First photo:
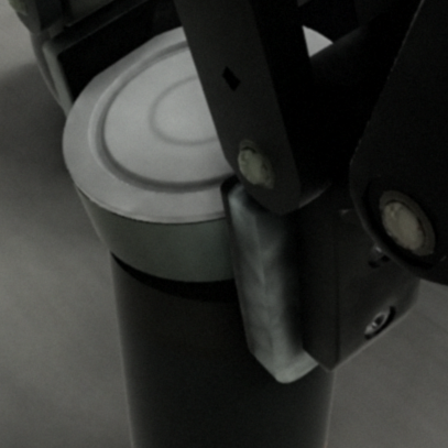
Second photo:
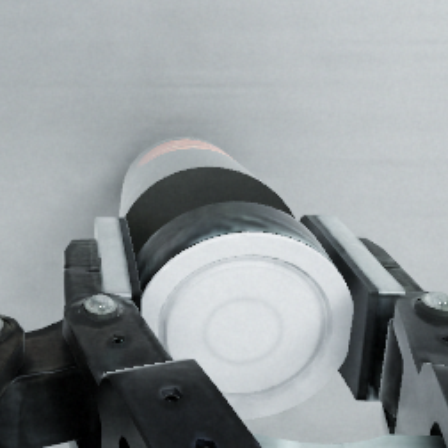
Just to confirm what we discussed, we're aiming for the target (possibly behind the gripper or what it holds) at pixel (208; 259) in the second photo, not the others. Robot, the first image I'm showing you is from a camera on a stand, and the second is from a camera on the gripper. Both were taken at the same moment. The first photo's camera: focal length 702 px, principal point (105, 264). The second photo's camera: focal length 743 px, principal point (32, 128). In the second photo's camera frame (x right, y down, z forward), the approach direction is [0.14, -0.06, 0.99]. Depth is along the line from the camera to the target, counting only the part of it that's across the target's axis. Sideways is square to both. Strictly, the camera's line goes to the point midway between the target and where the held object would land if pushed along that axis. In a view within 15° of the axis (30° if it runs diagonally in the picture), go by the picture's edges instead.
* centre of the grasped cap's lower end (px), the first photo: (216, 173)
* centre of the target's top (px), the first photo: (226, 223)
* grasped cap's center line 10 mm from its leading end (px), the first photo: (204, 122)
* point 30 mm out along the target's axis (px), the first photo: (227, 45)
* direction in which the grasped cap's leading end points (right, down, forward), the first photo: [0.29, 0.60, 0.74]
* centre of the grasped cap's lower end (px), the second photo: (227, 293)
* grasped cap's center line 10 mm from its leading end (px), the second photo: (239, 322)
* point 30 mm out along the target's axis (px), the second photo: (226, 300)
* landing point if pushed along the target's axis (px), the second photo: (220, 277)
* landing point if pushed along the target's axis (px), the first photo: (217, 238)
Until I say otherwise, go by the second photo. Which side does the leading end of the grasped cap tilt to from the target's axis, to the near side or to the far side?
near side
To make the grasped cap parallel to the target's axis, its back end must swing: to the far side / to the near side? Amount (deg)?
near side, 18°
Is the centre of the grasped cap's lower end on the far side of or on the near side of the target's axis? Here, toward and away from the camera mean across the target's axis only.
far side
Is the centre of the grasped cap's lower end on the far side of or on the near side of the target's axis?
far side
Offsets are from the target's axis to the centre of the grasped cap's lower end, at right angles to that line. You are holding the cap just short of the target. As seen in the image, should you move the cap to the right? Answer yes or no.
No
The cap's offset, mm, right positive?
1 mm
